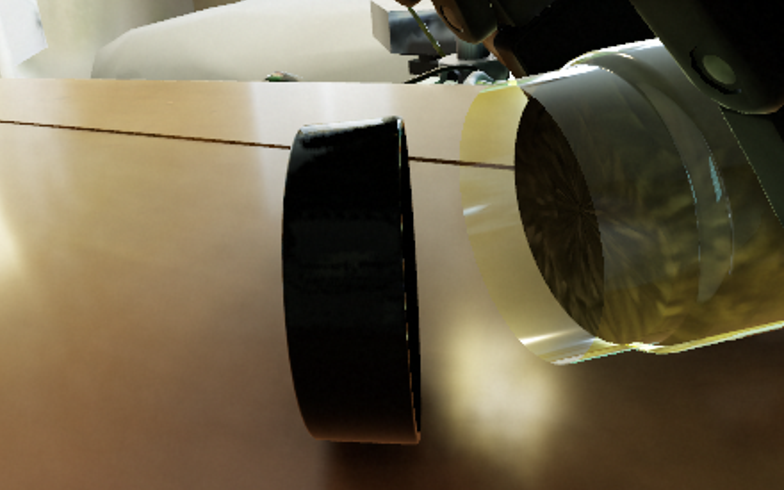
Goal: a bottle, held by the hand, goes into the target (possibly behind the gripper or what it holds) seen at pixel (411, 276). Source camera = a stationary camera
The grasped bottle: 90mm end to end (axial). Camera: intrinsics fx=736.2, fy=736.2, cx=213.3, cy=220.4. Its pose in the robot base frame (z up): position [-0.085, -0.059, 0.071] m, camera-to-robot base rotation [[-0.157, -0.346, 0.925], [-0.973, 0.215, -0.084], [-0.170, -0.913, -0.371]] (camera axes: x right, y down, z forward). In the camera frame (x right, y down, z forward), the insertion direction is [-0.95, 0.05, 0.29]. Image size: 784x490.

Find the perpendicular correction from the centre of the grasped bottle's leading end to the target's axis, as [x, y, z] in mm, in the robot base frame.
[-8.5, 3.8, -2.9]
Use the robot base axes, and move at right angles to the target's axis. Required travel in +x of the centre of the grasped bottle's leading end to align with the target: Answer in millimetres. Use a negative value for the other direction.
-9
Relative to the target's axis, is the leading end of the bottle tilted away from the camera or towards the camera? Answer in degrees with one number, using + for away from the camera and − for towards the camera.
-19
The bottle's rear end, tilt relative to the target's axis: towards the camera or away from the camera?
away
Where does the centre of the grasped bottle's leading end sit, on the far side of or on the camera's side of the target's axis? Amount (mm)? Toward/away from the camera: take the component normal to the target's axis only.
Hard to tell from this view: probably between 4 mm to the far side and 24 mm to the far side. A closer look or another angle would help.
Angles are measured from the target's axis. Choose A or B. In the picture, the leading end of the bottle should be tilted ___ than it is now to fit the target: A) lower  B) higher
B
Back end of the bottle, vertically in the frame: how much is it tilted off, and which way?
10°, up
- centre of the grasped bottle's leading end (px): (519, 223)
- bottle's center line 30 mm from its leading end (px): (722, 179)
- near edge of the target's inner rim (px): (404, 283)
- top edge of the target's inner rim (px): (403, 125)
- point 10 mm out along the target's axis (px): (489, 274)
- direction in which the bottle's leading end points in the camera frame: [-0.98, 0.21, -0.04]
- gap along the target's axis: 15 mm
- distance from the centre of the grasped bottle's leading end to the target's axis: 10 mm
